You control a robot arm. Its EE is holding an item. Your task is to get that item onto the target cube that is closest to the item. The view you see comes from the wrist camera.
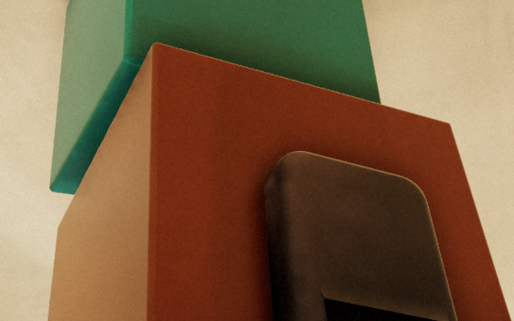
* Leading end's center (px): (244, 176)
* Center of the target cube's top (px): (208, 157)
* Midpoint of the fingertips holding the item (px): (250, 253)
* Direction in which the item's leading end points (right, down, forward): [-0.09, -0.77, 0.64]
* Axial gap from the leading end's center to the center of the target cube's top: 5.1 mm
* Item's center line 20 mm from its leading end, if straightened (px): (250, 291)
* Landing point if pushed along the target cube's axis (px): (242, 150)

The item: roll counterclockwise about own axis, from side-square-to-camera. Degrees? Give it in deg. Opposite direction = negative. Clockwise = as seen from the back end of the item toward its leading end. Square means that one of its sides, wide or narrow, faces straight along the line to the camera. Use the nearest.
-28

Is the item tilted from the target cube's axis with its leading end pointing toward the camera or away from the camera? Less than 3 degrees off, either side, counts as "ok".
Away

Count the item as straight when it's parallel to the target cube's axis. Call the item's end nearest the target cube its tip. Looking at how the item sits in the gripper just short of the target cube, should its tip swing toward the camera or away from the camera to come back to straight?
Its tip should swing 7° toward the camera.

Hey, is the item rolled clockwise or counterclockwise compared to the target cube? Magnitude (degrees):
0 degrees

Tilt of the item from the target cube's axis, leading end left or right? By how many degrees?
Left, 1 degree

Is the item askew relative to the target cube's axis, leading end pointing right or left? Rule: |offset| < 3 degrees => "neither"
neither
